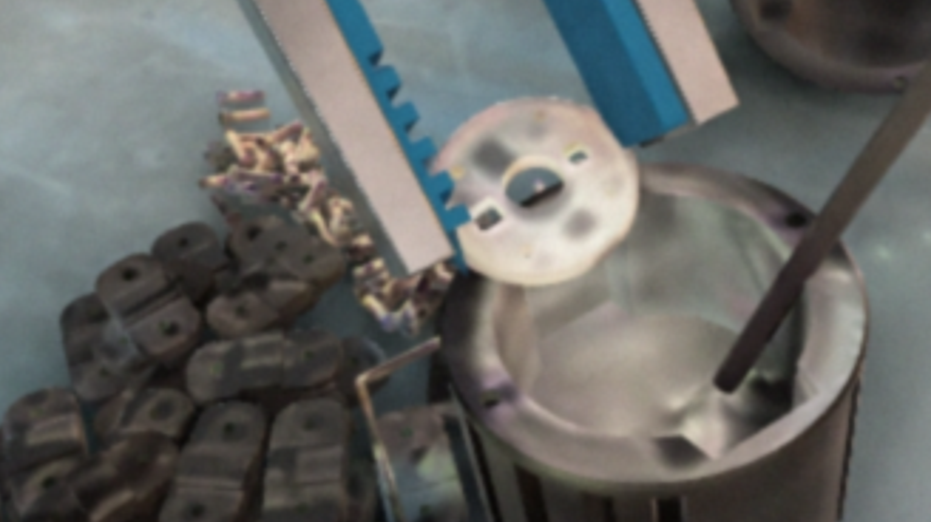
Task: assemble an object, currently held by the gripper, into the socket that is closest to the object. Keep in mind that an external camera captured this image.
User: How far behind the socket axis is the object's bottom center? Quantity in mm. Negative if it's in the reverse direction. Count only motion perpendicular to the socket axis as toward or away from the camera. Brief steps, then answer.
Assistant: Bottom at (535, 193), socket at (649, 305)
Gap along the axis ≈ 5.1 mm
Pushed straight in, it lands at (540, 222)
Its miss has a component of 96.2 px away from the viewer
Scale that way ≈ 5.95 px/mm
Offset = 96.2 / 5.95 = 16.2 mm
So: 16.2
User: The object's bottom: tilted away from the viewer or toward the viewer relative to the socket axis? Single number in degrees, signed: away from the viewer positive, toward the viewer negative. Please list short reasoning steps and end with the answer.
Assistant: Bottom at (535, 193)
10 mm back along its center line: (528, 149)
If it were straight, that would be at (525, 132)
The difference has a component of 14.6 px toward the viewer
At about 5.66 px/mm, that's 14.6 / 5.66 = 2.6 mm
Its top leans asin(2.6 / 10) = 15° that way, so its bottom points away from the viewer
So: 15
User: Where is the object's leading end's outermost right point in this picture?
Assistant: (638, 181)
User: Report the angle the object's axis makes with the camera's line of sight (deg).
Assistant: 31°
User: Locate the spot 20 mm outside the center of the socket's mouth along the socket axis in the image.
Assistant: (640, 183)
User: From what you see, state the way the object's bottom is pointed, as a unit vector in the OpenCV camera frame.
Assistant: [0.08, 0.42, 0.91]
